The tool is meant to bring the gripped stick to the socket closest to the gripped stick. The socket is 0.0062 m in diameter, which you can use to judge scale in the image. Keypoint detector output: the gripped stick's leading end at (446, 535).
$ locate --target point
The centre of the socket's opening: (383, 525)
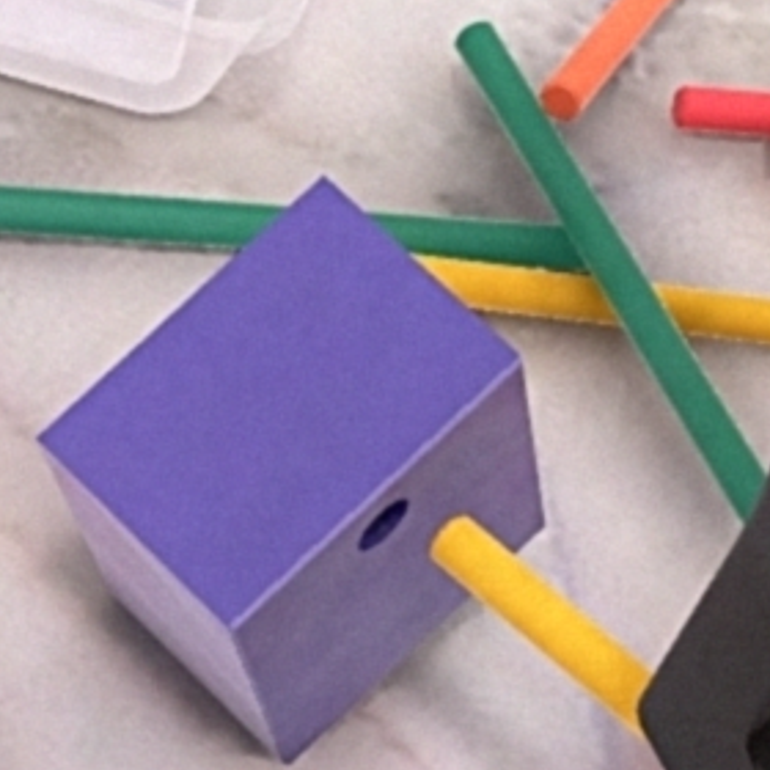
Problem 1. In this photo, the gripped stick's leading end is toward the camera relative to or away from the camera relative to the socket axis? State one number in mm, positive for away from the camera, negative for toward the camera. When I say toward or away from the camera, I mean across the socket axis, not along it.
0.9
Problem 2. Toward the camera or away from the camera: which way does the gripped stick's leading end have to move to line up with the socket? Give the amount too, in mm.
0.9 mm toward
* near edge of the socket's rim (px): (375, 517)
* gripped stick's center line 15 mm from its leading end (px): (572, 641)
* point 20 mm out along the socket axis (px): (543, 678)
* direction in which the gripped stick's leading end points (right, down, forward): [-0.69, -0.63, 0.36]
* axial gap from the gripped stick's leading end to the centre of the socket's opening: 4.5 mm
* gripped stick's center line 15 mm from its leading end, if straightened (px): (567, 649)
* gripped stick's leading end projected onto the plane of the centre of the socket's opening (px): (411, 500)
